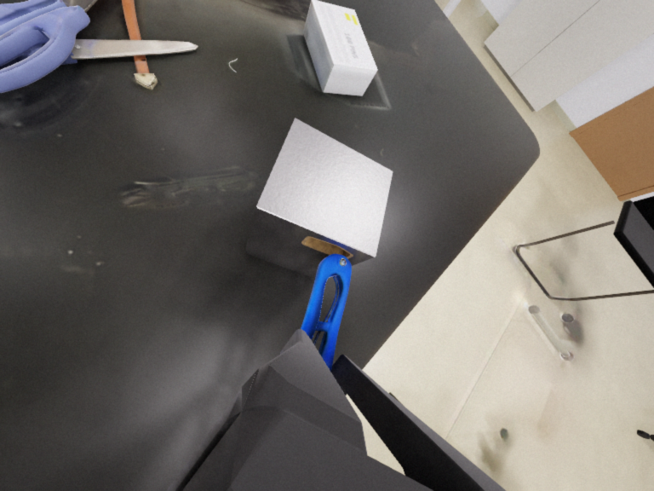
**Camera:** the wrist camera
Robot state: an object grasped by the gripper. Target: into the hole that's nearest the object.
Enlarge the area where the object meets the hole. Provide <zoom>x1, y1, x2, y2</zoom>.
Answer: <zoom>270, 220, 440, 390</zoom>
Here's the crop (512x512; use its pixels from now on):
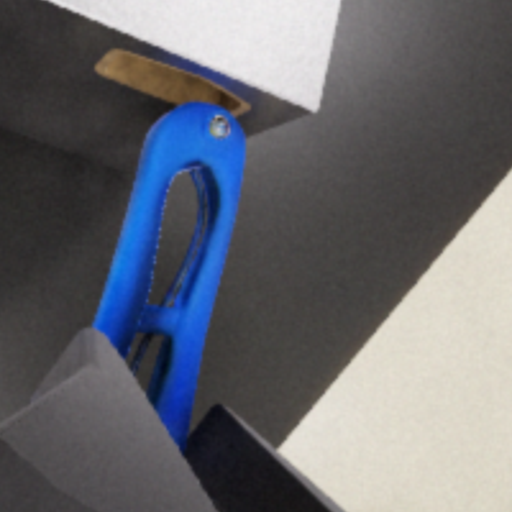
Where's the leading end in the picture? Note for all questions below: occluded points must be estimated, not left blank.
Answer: (208, 107)
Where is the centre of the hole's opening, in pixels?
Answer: (174, 86)
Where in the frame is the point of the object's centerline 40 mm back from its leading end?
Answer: (148, 334)
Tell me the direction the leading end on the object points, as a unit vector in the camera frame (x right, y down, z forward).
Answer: [0.26, -0.91, 0.34]
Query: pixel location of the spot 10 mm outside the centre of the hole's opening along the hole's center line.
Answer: (159, 138)
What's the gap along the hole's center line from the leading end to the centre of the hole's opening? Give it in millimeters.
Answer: 1.3 mm
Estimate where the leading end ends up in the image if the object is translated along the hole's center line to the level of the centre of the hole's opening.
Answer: (210, 100)
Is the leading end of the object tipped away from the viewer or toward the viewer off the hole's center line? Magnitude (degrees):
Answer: Toward, 1°
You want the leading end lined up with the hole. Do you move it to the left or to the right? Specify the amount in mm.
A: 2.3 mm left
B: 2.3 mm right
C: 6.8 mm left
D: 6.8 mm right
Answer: C
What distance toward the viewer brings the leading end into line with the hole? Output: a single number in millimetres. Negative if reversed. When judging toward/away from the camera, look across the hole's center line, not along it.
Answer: 2.4
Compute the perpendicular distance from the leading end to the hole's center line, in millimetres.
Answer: 7.2 mm
